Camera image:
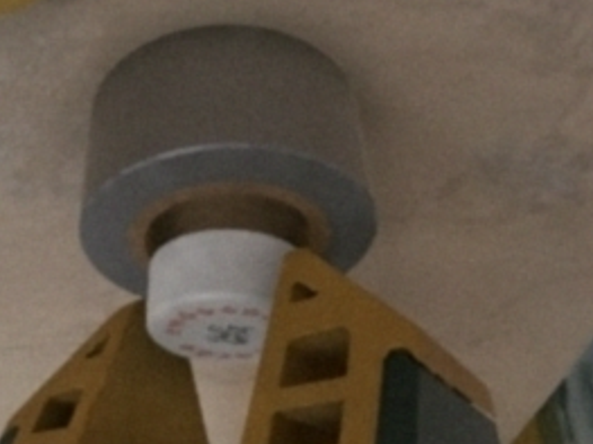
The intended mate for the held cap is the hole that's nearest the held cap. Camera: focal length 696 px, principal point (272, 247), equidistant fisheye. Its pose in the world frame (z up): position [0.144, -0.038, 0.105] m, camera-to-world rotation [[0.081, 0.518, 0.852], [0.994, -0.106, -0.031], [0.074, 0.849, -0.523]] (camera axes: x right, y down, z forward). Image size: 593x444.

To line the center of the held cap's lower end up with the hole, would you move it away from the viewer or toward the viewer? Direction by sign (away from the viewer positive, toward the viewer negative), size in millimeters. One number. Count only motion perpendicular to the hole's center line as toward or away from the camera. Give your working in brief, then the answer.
Leading end at (230, 272), hole at (229, 243)
Gap along the axis ≈ 8.9 mm
Pushed straight in, it lands at (228, 233)
Its miss has a component of 9.8 px toward the viewer
Scale that way ≈ 2.72 px/mm
Offset = 9.8 / 2.72 = 3.6 mm
Answer: 3.6
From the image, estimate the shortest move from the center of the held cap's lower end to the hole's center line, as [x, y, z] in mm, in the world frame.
[3.6, -0.3, 0.0]
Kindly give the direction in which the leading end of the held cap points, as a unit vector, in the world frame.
[0.00, 0.07, -1.00]
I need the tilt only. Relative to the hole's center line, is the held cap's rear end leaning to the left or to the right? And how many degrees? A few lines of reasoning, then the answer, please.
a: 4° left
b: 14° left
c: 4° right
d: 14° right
Leading end at (230, 272)
10 mm back along its center line: (228, 320)
If it were straight, that would be at (232, 320)
The difference has a component of 4.1 px to the left
At about 5.49 px/mm, that's 4.1 / 5.49 = 0.7 mm
Its rear end leans asin(0.7 / 10) = 4° that way, so its leading end points to the right
Answer: a
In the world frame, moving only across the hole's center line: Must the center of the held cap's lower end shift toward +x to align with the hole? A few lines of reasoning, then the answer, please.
Move to the right ≈ 0.0 mm, along [0.11, 0.99, 0.00]
Move away from the viewer ≈ 3.6 mm, along [0.99, -0.11, 0.00]
x: 0.0 × 0.11 + 3.6 × 0.99 = 3.6 mm
Answer: Yes
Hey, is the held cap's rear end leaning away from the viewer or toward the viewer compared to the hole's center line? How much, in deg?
0°
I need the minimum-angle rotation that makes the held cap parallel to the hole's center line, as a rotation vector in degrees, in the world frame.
[-4, 0, 0]
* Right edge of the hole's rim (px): (314, 239)
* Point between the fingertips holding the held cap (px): (229, 281)
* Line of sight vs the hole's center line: 58°
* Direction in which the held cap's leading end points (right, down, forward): [0.00, -0.85, 0.52]
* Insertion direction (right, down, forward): [-0.07, -0.85, 0.52]
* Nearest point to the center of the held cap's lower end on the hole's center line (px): (231, 281)
